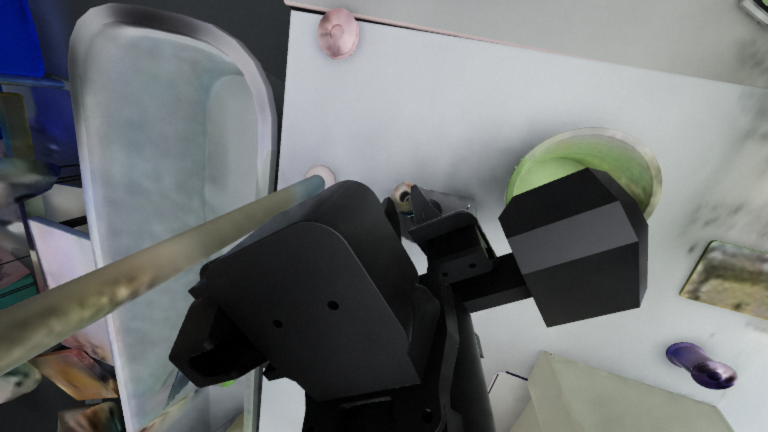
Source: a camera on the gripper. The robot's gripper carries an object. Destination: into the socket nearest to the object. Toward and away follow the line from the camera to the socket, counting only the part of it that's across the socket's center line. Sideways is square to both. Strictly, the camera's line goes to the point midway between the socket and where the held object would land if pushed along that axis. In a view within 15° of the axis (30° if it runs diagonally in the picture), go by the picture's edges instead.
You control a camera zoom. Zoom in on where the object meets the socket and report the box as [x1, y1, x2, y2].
[360, 140, 470, 250]
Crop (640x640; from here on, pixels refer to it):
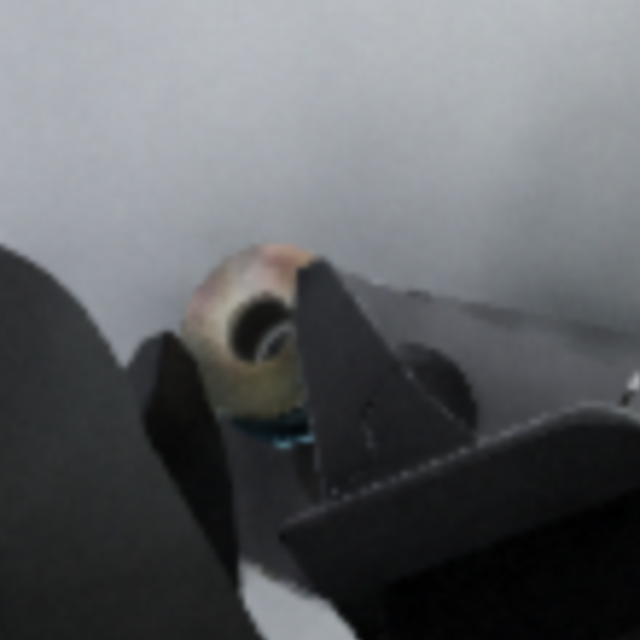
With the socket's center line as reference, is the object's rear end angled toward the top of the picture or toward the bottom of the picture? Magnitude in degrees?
4° down
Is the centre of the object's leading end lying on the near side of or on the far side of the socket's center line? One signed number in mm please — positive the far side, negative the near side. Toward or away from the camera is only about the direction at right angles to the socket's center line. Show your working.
Leading end at (294, 360), socket at (381, 432)
Gap along the axis ≈ 3.3 mm
Pushed straight in, it lands at (305, 370)
Its miss has a component of 97.6 px to the far side
Scale that way ≈ 6.5 px/mm
Offset = 97.6 / 6.5 = 15.0 mm
Answer: 15.0
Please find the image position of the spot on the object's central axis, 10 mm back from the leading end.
(258, 337)
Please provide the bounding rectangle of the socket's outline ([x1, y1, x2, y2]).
[293, 341, 474, 526]
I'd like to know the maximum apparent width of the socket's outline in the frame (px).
200
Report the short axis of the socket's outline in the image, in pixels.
164
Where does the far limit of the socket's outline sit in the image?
(319, 380)
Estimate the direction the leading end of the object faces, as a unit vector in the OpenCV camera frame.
[0.52, 0.24, 0.82]
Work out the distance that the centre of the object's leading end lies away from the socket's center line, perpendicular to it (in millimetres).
15.0
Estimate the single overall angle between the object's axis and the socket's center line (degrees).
7
